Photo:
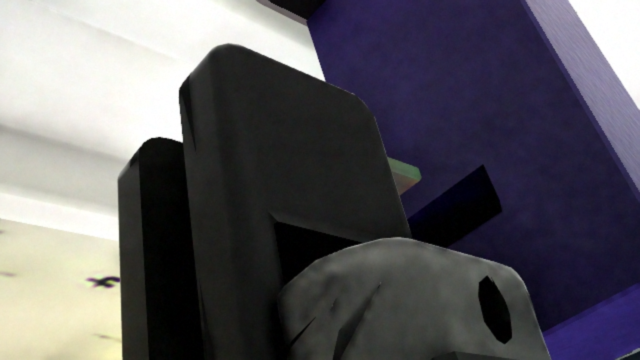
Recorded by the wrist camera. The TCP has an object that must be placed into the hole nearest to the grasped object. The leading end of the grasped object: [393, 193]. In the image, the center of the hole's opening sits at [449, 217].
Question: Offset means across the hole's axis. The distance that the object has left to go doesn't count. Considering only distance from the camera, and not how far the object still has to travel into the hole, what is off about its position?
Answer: It is too far from the camera

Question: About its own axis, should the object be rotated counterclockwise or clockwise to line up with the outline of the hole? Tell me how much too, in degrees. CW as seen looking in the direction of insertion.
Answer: Counterclockwise, 1°
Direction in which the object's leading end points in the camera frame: [0.74, 0.22, 0.63]
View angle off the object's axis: 44°
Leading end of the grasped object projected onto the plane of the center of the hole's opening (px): [417, 201]
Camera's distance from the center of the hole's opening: 9.3 cm

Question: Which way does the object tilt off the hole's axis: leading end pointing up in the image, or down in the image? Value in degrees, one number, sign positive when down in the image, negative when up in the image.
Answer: 0

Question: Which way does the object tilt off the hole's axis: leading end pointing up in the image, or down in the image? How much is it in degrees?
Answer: 0°
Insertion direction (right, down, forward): [0.73, 0.22, 0.64]
